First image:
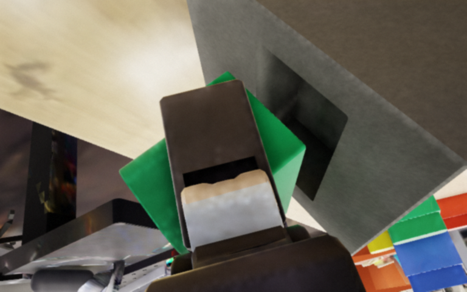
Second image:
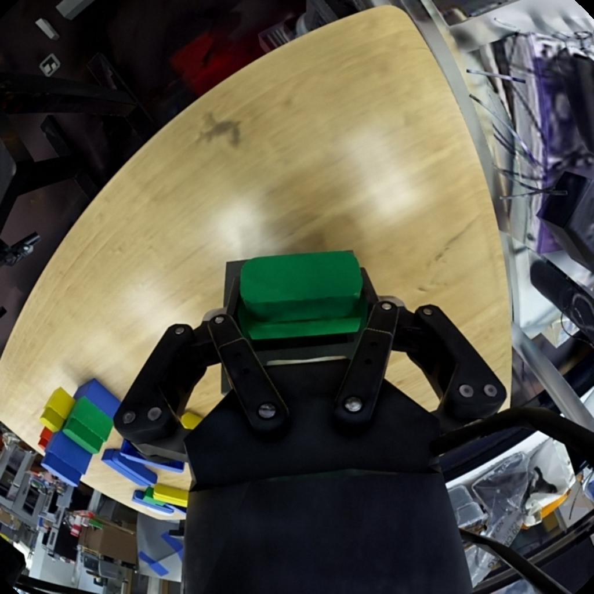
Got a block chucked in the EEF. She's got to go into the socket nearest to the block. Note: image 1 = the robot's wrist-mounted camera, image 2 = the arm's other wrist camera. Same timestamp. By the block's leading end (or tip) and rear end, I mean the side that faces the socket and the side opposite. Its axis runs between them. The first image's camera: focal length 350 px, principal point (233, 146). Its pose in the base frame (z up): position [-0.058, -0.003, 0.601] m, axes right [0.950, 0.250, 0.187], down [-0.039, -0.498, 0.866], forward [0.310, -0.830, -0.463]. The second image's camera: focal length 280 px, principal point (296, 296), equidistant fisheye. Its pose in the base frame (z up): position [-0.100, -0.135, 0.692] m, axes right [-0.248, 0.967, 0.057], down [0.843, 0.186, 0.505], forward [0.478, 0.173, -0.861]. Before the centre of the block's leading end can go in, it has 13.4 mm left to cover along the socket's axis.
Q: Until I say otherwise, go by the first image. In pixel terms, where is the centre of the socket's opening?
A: (289, 135)
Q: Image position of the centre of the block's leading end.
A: (262, 155)
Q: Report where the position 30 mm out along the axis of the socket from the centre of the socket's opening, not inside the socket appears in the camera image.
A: (224, 187)
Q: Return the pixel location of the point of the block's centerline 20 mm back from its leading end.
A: (216, 191)
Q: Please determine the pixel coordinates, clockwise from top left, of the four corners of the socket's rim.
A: (254, 38), (349, 116), (312, 201), (256, 145)
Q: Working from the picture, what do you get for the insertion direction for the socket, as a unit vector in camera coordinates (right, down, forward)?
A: [0.77, -0.59, 0.25]
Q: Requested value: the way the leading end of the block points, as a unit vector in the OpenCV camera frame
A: [0.77, -0.59, 0.23]
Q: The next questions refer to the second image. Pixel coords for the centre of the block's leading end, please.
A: (303, 312)
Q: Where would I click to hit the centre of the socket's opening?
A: (298, 321)
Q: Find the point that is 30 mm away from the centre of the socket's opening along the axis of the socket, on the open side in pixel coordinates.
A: (296, 298)
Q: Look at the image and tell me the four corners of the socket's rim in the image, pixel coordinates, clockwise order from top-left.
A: (247, 302), (345, 293), (354, 341), (247, 351)
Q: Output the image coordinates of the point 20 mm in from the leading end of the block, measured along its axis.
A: (301, 295)
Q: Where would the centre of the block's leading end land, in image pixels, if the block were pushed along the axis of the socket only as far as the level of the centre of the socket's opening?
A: (303, 322)
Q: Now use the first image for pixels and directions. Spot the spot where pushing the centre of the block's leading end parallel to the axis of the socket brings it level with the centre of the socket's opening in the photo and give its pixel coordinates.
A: (291, 132)
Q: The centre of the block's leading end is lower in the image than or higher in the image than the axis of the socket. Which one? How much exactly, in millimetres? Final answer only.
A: 0 mm
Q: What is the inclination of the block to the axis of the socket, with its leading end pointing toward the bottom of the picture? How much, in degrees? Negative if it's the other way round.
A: 0
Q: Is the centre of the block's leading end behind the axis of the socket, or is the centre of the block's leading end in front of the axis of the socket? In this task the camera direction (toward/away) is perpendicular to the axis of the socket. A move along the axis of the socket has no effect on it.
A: In front
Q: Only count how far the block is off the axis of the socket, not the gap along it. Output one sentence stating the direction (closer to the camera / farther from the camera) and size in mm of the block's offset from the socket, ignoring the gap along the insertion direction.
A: The block is 3 mm closer to the camera.
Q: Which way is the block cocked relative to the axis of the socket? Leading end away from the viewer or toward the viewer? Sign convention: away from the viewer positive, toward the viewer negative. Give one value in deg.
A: -1
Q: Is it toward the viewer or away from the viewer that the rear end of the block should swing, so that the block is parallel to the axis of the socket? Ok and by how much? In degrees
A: 1° toward
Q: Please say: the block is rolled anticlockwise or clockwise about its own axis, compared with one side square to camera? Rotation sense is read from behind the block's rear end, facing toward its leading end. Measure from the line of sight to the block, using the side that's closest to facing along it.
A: Anticlockwise
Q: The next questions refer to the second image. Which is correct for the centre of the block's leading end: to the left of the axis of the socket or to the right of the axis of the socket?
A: Right
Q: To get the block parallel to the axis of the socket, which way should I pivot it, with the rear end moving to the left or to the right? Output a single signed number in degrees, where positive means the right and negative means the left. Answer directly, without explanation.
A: 1
